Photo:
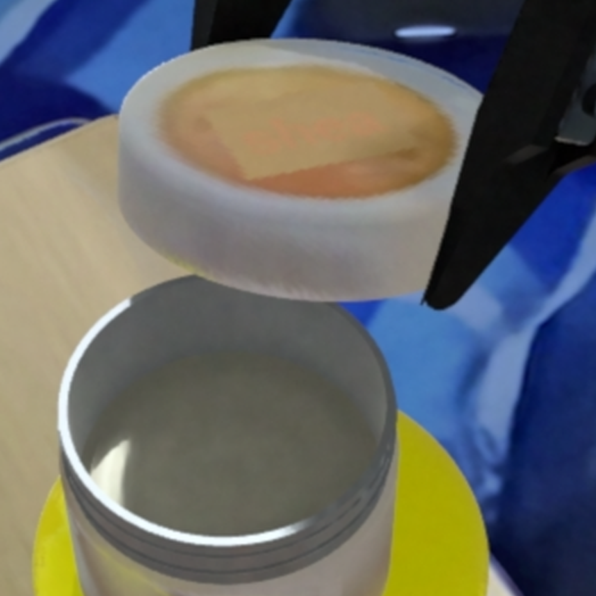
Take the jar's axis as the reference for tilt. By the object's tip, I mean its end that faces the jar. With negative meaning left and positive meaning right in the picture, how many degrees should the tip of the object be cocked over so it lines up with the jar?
5°

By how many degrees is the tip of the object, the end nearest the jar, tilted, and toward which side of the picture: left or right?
5° to the left

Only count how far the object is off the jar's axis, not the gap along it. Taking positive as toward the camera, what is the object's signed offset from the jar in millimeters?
-26 mm

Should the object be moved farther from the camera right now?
No

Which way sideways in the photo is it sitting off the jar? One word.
right

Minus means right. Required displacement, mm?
16 mm

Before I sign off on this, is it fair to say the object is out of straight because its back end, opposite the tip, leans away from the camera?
Yes

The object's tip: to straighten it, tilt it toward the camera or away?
Away, by 20°.

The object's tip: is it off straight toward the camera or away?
Toward, by 20°.
